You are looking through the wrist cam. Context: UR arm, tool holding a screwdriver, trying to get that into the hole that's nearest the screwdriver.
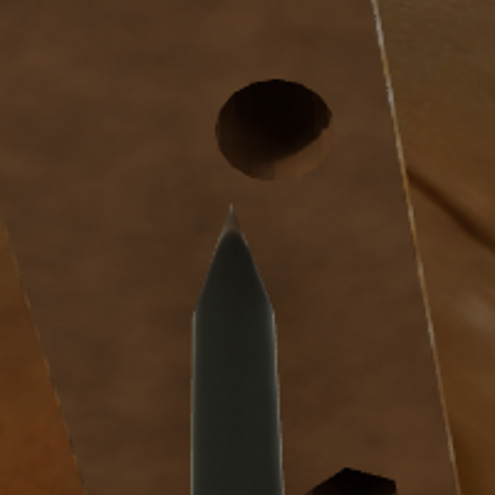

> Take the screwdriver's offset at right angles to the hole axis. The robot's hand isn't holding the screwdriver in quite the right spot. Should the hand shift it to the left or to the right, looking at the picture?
It should shift it to the right.

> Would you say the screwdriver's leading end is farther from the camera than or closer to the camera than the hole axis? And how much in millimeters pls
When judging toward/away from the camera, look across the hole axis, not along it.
closer, 1 mm

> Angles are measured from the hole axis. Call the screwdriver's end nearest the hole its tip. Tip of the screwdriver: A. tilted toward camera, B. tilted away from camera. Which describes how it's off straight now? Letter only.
A

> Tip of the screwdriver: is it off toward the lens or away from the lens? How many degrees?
Toward the lens, 9°

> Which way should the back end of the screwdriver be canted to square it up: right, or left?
It should be canted left.

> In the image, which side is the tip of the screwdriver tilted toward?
Left

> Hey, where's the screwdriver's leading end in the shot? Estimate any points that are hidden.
[231, 203]

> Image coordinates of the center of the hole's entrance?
[275, 131]

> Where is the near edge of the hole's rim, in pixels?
[276, 78]

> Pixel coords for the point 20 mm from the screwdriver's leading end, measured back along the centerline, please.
[236, 406]

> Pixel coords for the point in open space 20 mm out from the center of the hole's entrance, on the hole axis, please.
[276, 273]

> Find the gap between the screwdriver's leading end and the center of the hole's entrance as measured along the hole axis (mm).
13 mm

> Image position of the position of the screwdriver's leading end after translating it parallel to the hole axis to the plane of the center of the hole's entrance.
[234, 117]

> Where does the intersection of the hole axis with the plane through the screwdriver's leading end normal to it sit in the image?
[276, 218]
